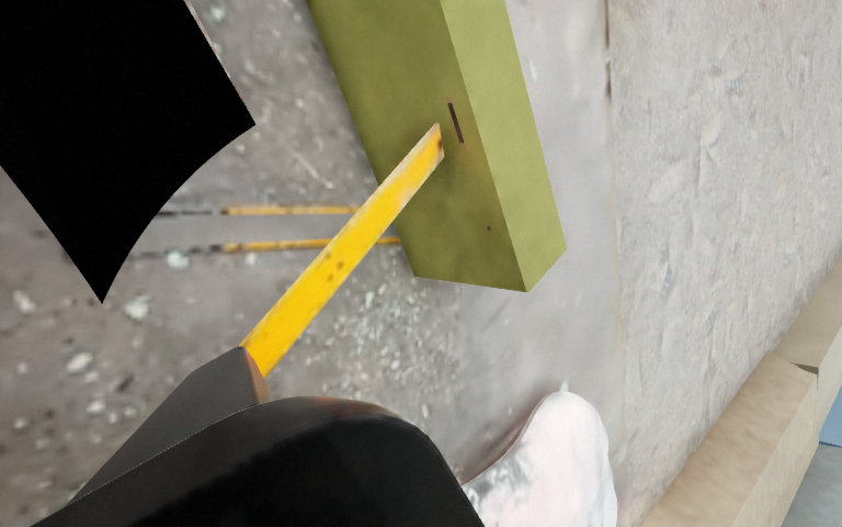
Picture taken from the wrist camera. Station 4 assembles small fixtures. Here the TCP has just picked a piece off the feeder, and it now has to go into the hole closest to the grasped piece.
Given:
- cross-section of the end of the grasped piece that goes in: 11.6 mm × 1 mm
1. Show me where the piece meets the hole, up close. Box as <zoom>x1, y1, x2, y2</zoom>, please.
<zoom>340, 50, 490, 200</zoom>
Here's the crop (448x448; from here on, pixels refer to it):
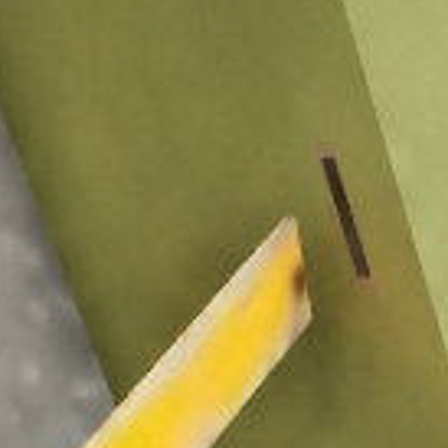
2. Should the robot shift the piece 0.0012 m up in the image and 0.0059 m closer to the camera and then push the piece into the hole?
Not yet. Swing the piece's back end 9° up in the image and 8° farther from the camera, pivoting on its leading end. Twist it 14° counterclockwise, as seen from its back end. Then make that move, and slide it straight in.
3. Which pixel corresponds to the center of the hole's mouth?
(346, 218)
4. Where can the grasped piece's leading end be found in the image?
(300, 267)
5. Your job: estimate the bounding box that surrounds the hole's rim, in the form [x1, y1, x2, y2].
[321, 156, 370, 278]
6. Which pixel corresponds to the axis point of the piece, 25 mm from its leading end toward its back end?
(184, 407)
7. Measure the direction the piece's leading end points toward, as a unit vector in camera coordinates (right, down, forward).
[0.43, -0.63, 0.64]
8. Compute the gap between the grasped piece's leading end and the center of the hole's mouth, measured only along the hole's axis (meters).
0.0029 m
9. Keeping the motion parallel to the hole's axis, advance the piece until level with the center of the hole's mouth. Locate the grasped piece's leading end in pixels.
(317, 254)
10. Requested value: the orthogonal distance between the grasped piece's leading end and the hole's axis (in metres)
0.0061 m
